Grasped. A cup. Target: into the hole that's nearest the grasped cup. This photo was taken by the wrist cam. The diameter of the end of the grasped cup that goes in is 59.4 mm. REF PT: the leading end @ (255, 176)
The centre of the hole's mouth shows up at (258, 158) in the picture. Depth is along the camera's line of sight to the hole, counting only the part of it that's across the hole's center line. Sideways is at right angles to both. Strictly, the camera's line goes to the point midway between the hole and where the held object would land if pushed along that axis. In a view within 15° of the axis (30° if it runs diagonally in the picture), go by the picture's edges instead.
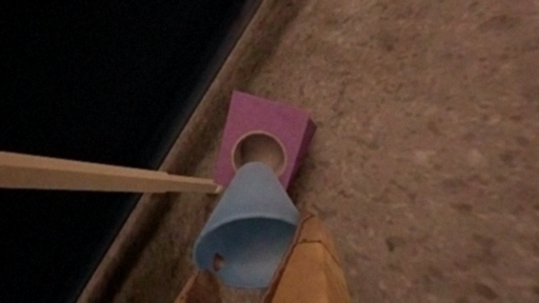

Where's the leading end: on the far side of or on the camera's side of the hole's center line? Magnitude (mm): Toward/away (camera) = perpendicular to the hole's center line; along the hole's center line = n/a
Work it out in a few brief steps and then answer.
Leading end at (255, 176), hole at (258, 158)
Gap along the axis ≈ 17.1 mm
Pushed straight in, it lands at (257, 172)
Its miss has a component of 12.8 px away from the camera
Scale that way ≈ 0.8 px/mm
Offset = 12.8 / 0.8 = 16.0 mm
So: 16.0 mm to the far side

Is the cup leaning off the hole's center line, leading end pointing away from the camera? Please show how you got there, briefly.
Leading end at (255, 176)
50 mm back along its center line: (255, 210)
If it were straight, that would be at (247, 196)
The difference has a component of 11.3 px away from the camera
At about 1.05 px/mm, that's 11.3 / 1.05 = 10.8 mm
Its tail end leans asin(10.8 / 50) = 12° that way, so its leading end points towards the camera
So: No

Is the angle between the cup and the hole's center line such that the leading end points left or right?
Left
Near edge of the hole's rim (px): (269, 135)
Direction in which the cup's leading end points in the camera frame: [-0.07, -0.48, 0.87]
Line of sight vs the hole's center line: 16 deg
